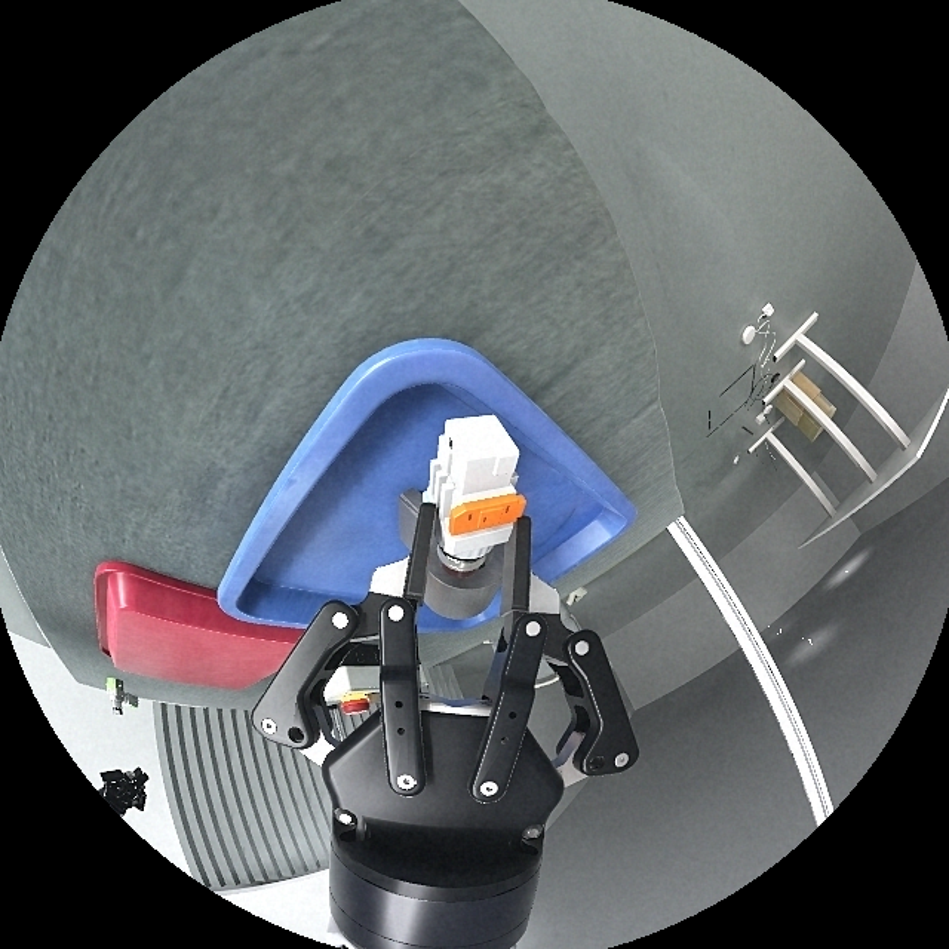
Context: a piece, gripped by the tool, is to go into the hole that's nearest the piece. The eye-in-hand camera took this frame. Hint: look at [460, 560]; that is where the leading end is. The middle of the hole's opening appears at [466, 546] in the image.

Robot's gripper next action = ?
Tilt the piece's tail end 2° toward the viewer, pivoting on its leading end. Shift the piece 1.7 mm to the right and 10.2 mm away from the viewer. Then guide it straight in.
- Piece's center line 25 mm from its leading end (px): [465, 532]
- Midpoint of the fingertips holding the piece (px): [473, 516]
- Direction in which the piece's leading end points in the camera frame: [-0.13, 0.71, 0.69]
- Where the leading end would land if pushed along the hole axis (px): [459, 562]
